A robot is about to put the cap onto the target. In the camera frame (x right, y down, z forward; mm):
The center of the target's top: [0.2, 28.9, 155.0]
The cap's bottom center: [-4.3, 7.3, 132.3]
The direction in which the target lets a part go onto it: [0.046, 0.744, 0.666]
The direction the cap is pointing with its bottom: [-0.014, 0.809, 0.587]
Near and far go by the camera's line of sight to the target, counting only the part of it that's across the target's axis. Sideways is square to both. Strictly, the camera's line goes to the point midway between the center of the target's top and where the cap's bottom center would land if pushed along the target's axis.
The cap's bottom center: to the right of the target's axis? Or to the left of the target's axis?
left

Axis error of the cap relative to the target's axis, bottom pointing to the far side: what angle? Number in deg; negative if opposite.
-6

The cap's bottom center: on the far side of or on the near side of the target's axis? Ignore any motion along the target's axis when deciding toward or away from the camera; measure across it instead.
near side

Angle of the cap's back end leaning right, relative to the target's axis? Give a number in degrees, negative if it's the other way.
4
